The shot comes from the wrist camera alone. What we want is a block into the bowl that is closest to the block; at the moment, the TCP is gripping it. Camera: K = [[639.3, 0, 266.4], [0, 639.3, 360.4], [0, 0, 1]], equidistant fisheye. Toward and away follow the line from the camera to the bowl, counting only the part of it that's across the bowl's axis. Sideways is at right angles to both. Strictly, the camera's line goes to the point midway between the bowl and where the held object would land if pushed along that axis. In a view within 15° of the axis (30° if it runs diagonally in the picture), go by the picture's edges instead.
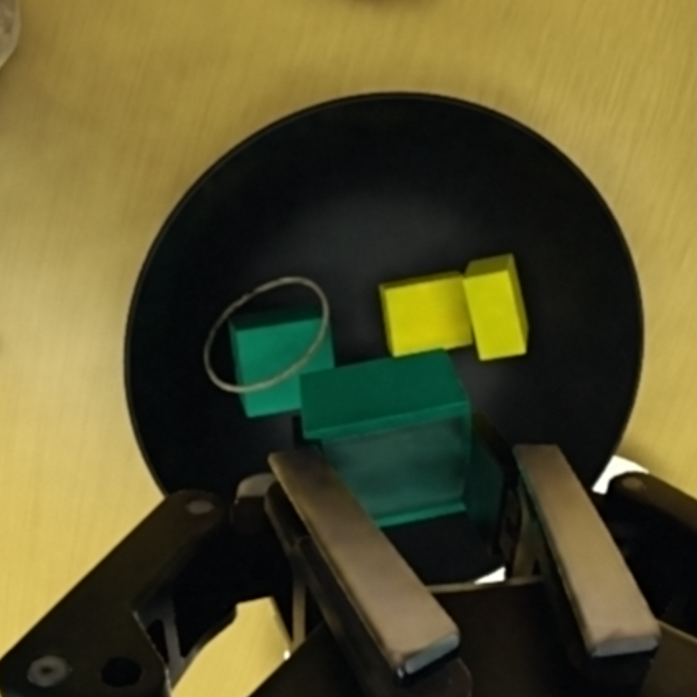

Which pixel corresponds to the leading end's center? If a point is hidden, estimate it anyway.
[379, 412]
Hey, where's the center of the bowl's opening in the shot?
[405, 379]
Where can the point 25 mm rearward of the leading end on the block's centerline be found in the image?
[394, 470]
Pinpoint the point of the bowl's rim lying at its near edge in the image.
[261, 136]
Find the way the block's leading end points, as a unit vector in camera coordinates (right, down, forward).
[0.00, -0.52, 0.86]
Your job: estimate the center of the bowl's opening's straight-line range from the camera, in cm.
19.5 cm
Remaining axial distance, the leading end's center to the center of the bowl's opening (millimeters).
13.4 mm
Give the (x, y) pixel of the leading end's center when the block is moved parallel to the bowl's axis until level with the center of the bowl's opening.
[372, 396]
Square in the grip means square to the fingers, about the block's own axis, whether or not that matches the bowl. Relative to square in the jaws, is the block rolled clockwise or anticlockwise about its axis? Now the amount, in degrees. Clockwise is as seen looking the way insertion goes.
anticlockwise, 11.2°
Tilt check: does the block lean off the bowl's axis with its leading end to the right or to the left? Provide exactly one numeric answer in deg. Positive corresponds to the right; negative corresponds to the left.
7.6
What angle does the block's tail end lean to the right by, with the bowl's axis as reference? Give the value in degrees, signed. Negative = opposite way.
-7.6
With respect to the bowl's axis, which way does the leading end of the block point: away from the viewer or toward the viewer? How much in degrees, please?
toward, 12.2°
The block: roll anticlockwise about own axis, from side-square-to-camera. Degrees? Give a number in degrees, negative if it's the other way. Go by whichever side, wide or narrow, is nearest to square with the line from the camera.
-4.8
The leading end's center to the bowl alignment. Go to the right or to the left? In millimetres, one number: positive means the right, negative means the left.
11.4
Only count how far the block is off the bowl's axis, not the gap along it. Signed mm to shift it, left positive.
-11.4 mm
